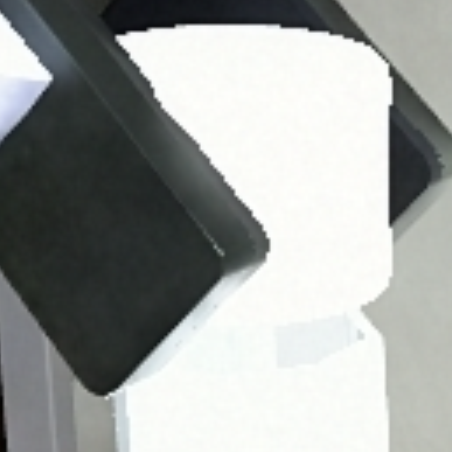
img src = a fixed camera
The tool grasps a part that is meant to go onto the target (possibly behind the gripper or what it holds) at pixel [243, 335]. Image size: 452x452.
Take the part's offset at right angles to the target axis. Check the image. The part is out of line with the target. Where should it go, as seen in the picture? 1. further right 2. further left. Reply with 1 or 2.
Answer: 1
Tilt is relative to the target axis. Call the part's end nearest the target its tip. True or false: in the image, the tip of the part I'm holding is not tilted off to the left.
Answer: False
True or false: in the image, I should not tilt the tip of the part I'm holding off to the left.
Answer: True
